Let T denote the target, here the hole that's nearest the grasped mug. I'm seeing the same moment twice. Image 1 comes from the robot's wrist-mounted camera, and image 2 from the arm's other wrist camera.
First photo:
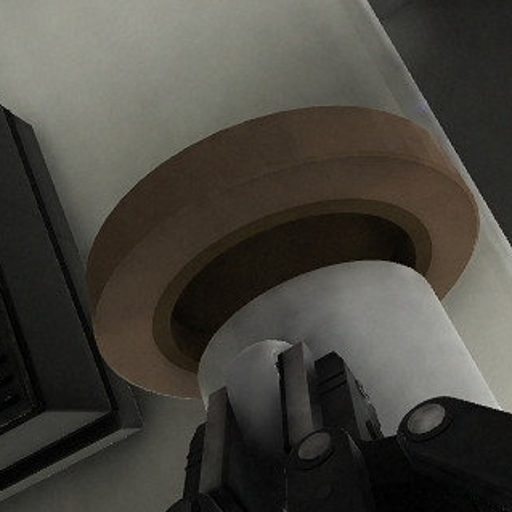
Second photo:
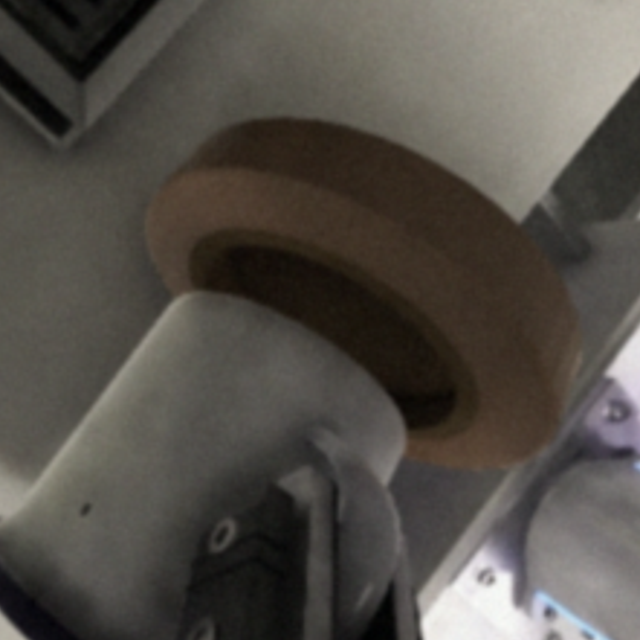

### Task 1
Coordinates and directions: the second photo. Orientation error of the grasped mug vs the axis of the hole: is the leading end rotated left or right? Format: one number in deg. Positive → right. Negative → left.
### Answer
-1

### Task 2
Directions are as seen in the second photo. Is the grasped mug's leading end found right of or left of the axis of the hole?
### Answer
left

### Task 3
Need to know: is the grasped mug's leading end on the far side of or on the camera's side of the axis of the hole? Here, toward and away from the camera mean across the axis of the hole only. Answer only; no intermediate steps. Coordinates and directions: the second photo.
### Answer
far side

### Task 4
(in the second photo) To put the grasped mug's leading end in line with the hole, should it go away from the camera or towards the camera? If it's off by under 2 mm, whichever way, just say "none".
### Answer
towards

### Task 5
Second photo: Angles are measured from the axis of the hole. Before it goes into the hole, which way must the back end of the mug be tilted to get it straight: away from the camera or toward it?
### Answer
The back end must be tilted 2° toward the camera.

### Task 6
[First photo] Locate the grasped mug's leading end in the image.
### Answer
(312, 333)

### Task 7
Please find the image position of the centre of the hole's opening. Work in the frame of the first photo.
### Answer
(296, 301)

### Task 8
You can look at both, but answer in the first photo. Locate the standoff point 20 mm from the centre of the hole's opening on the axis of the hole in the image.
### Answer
(317, 353)

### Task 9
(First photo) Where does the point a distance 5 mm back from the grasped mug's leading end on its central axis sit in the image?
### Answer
(318, 345)

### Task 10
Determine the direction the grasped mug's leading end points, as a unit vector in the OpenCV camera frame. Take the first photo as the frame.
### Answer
[-0.34, -0.78, 0.52]

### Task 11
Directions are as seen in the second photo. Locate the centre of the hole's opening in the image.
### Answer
(317, 347)

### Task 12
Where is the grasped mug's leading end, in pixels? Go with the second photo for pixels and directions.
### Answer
(287, 370)

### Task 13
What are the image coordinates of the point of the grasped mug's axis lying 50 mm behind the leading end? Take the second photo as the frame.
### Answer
(196, 517)

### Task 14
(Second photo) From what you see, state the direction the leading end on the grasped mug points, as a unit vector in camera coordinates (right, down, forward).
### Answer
[0.53, -0.79, 0.32]

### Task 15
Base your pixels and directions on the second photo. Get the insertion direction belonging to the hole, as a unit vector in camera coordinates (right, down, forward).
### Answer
[0.54, -0.76, 0.35]

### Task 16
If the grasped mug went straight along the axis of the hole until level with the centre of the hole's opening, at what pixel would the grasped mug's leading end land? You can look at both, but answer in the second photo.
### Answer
(301, 348)

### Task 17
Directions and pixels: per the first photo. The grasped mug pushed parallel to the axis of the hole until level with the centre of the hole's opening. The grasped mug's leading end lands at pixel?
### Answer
(304, 311)

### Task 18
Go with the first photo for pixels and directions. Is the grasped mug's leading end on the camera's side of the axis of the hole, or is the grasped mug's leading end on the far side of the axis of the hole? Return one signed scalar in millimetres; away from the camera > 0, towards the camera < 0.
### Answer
7.9

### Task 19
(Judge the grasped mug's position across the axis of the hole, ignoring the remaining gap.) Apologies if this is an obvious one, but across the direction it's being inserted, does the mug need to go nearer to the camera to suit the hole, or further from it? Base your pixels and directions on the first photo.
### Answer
nearer
